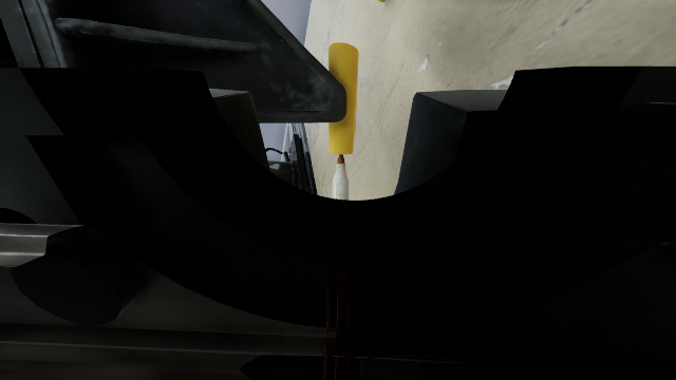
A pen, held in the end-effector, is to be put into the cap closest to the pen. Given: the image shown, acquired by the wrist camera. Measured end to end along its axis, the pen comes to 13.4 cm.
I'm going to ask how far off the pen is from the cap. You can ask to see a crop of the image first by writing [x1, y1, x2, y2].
[280, 90, 390, 200]
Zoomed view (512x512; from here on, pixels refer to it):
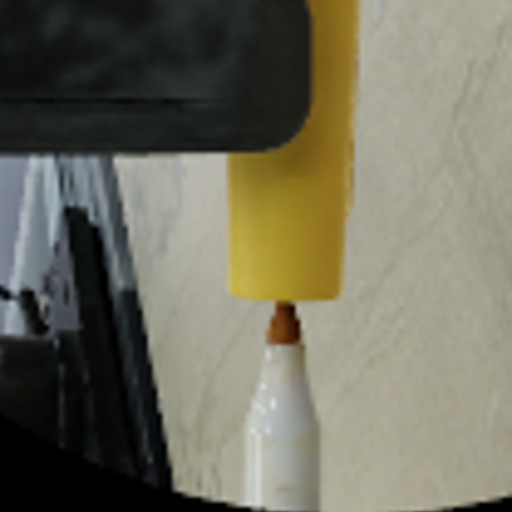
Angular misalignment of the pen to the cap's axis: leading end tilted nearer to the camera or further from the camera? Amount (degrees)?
further, 1°
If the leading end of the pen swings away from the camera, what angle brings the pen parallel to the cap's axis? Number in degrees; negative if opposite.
-1
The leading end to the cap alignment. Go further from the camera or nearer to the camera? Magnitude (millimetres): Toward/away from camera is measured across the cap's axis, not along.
Can't tell exactly from this view: somewhere between 13 mm nearer and 2 mm further. A closer look or another angle would help.
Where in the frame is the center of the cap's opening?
(285, 294)
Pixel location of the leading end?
(285, 295)
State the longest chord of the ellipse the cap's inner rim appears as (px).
97 px
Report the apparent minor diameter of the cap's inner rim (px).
14 px
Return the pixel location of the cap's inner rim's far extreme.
(285, 287)
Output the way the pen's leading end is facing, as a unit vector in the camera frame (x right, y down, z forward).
[0.01, -0.96, -0.28]
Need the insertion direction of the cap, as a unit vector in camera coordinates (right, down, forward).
[0.02, -0.96, -0.29]
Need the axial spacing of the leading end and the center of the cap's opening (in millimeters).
1 mm
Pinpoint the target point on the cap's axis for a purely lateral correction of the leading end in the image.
(285, 301)
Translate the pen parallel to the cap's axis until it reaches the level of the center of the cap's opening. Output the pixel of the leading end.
(285, 289)
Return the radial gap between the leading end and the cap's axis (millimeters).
4 mm
